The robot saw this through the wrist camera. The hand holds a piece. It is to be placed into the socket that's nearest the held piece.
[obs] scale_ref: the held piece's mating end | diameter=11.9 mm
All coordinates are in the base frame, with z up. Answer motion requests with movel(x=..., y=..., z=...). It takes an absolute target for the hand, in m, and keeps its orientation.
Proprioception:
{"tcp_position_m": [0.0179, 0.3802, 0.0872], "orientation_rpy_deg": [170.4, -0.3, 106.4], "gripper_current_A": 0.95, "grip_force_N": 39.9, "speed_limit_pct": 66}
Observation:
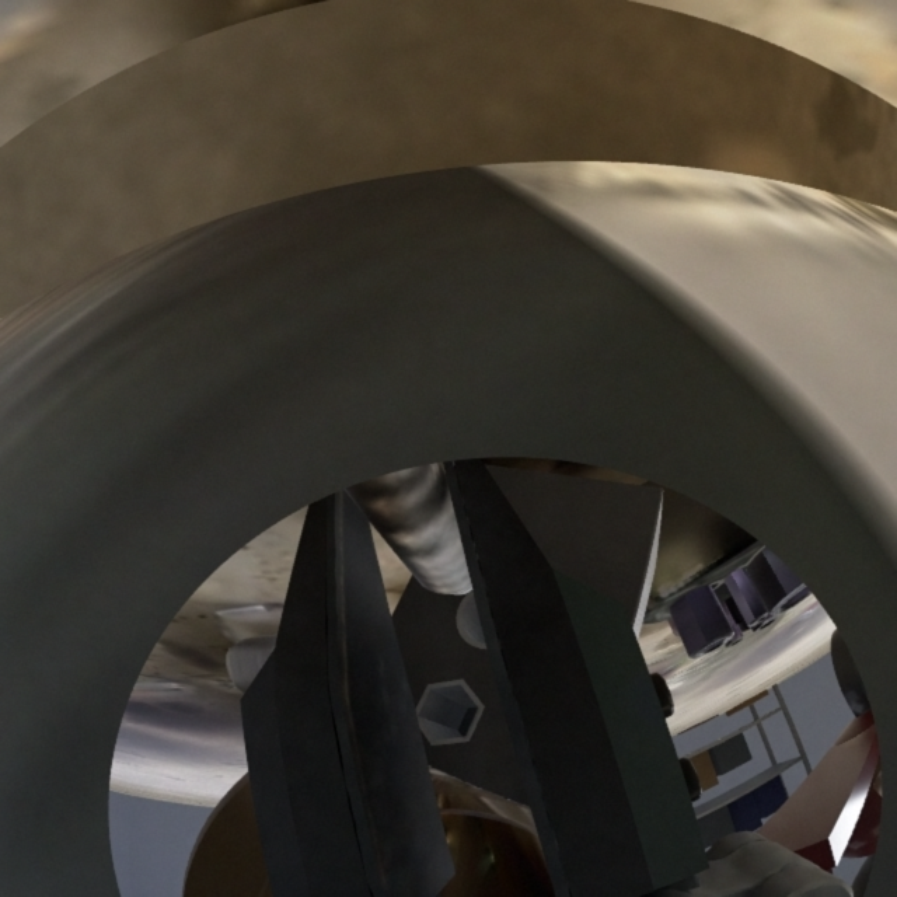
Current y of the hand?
0.3802 m
